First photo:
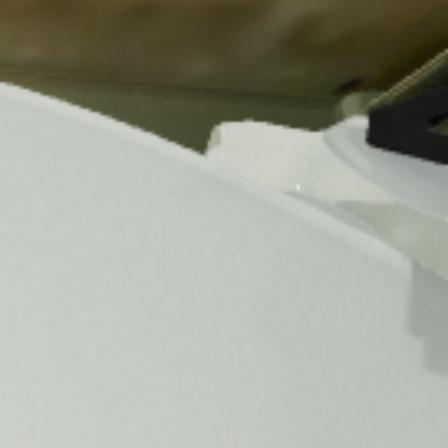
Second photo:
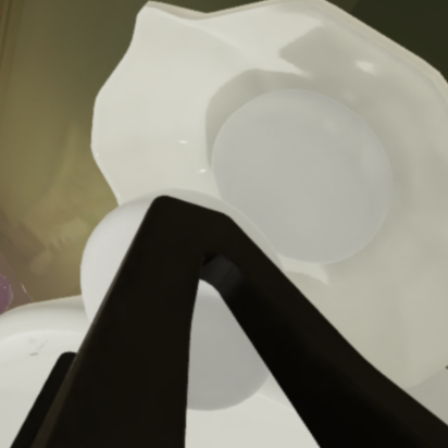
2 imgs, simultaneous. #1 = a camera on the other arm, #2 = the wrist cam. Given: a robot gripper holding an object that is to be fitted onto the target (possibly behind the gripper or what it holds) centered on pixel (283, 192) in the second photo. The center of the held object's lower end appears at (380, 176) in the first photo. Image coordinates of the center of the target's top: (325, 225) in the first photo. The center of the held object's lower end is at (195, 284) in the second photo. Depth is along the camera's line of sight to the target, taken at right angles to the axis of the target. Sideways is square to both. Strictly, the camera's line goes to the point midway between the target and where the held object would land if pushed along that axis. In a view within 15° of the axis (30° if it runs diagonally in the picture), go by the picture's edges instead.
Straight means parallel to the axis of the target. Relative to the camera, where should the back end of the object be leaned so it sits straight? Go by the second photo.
Away from the camera

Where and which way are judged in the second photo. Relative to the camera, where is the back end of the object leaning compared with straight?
Toward the camera

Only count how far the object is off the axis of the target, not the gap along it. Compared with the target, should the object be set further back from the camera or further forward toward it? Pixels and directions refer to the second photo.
Further forward

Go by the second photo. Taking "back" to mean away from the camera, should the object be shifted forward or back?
forward
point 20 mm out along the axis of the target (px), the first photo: (373, 196)
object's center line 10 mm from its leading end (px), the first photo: (414, 160)
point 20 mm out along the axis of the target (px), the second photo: (239, 237)
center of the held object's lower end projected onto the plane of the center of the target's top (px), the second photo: (267, 209)
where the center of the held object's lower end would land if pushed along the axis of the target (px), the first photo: (304, 222)
